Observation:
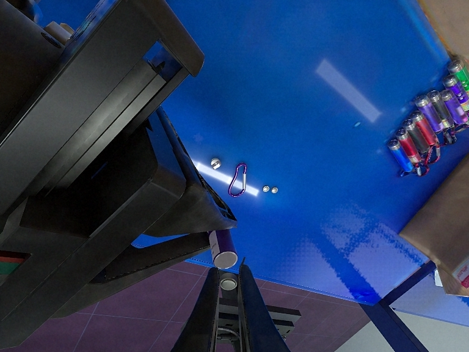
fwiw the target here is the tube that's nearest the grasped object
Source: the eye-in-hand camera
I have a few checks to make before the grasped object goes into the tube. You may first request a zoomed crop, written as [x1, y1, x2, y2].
[180, 230, 280, 330]
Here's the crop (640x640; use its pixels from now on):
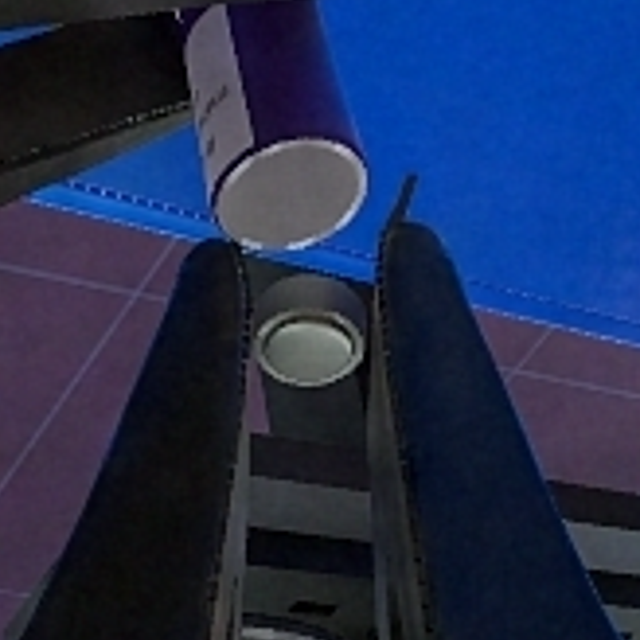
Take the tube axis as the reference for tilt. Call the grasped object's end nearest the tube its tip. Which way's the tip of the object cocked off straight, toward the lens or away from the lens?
Away
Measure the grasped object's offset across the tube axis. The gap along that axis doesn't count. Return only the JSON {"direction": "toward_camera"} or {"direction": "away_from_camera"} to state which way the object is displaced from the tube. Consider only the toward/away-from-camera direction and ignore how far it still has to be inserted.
{"direction": "away_from_camera"}
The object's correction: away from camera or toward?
Toward the camera.
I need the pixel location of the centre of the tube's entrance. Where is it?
(292, 195)
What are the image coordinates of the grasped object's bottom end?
(309, 313)
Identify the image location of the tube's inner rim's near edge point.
(282, 148)
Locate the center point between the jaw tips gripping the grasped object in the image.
(312, 284)
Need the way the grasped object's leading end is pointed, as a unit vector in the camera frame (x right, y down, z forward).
[-0.01, -0.39, 0.92]
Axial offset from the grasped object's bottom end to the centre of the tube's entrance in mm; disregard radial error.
5.9 mm
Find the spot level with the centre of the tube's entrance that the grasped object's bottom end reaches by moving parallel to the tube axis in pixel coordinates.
(295, 248)
